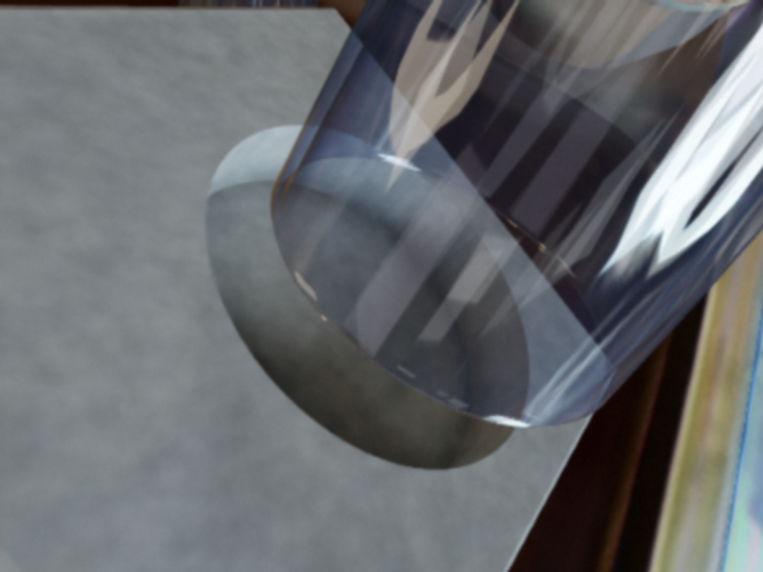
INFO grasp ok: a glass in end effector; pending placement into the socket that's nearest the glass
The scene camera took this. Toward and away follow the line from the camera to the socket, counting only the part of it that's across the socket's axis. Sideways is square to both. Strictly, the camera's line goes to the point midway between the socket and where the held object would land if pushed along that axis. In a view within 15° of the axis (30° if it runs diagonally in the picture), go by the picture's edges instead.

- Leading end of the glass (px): (452, 272)
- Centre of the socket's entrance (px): (392, 280)
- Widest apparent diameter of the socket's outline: 401 px
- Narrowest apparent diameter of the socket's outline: 252 px
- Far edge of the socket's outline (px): (467, 221)
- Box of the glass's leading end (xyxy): [268, 155, 609, 431]
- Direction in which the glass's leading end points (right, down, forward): [-0.46, 0.68, 0.57]
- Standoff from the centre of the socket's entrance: 11.1 mm
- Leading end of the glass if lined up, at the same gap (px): (425, 251)
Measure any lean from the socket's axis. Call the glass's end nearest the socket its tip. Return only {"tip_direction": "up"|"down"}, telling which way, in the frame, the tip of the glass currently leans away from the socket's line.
{"tip_direction": "down"}
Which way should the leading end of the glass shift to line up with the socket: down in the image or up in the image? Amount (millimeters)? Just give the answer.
6.7 mm up
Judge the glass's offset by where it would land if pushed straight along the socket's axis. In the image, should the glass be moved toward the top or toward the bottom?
Top
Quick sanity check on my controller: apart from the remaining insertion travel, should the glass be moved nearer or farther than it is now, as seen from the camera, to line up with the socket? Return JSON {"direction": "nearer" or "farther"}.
{"direction": "nearer"}
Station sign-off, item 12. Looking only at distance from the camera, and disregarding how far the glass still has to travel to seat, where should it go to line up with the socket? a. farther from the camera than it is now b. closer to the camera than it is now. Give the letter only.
b
